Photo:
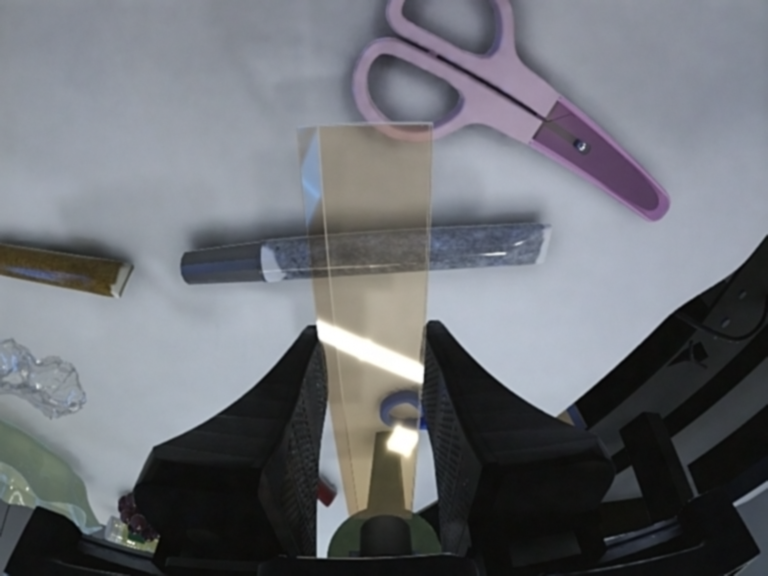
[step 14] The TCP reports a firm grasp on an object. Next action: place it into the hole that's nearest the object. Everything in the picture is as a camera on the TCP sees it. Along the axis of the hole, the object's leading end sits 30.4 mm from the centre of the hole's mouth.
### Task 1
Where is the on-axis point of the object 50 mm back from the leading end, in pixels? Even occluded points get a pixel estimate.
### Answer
(377, 457)
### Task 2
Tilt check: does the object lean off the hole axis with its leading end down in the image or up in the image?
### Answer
down
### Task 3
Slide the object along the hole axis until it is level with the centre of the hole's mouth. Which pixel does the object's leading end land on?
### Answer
(387, 531)
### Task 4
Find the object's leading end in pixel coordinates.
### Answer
(380, 517)
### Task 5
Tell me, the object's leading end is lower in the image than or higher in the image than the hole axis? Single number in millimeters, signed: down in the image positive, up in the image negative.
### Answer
-14.3
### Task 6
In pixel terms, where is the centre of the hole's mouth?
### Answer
(383, 557)
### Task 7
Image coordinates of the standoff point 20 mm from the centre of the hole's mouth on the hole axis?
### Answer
(377, 550)
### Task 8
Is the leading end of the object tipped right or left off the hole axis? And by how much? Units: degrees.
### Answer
left, 6°
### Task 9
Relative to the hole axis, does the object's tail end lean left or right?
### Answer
right
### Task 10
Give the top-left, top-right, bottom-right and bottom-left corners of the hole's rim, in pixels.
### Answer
(352, 551), (415, 551), (415, 561), (351, 562)
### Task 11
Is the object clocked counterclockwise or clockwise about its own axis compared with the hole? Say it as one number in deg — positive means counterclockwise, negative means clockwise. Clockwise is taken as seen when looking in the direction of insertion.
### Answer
1
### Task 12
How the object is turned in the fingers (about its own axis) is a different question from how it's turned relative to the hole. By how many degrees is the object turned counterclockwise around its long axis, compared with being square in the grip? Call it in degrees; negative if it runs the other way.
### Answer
-2
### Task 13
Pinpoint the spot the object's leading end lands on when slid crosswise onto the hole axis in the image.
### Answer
(374, 546)
